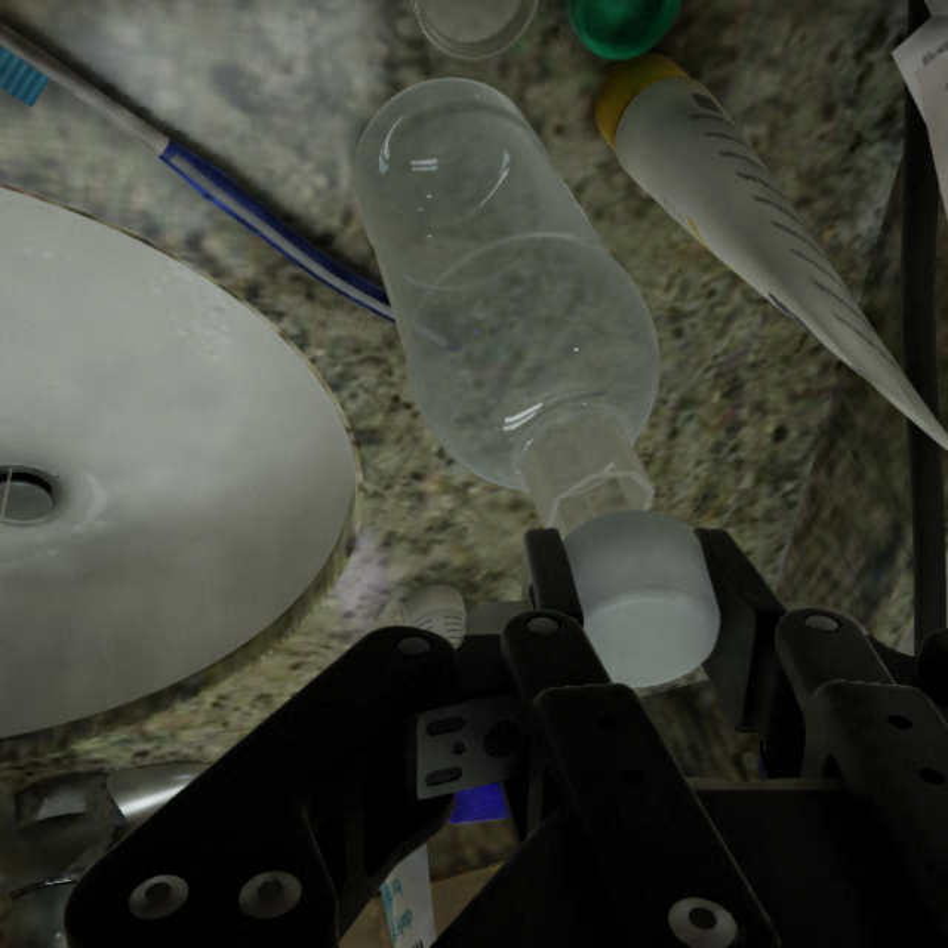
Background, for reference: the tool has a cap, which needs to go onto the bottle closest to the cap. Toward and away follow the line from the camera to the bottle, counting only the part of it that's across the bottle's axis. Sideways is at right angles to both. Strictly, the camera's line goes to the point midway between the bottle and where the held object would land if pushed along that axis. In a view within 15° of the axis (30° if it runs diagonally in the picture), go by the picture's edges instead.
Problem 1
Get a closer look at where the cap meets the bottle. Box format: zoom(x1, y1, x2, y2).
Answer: zoom(480, 410, 750, 680)
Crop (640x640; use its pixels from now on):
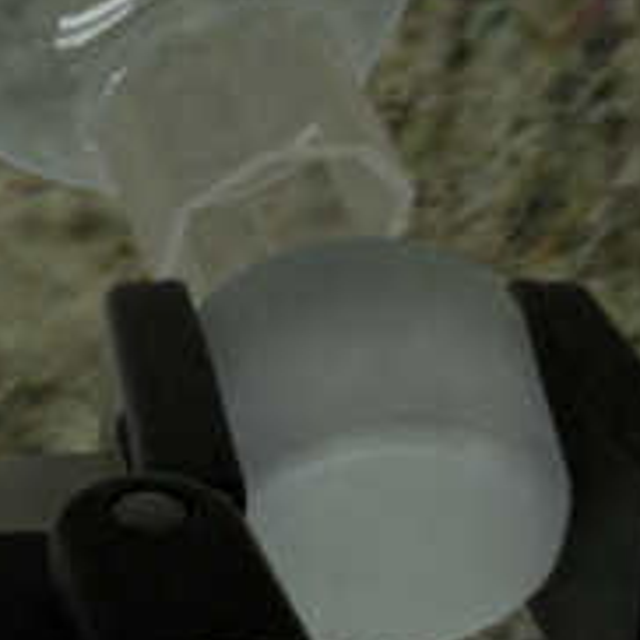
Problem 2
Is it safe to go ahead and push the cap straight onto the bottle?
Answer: Not yet. Tilt the cap's back end 9 degrees right and 10 degrees to the far side, pivoting on its leading end. Then slide it straight on.
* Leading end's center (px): (346, 366)
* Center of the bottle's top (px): (285, 239)
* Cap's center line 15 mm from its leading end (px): (377, 511)
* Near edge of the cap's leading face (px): (297, 244)
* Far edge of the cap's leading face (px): (390, 476)
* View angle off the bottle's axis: 52 degrees
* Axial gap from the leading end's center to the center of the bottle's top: 15 mm
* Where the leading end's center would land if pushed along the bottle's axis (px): (288, 236)
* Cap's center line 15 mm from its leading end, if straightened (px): (414, 518)
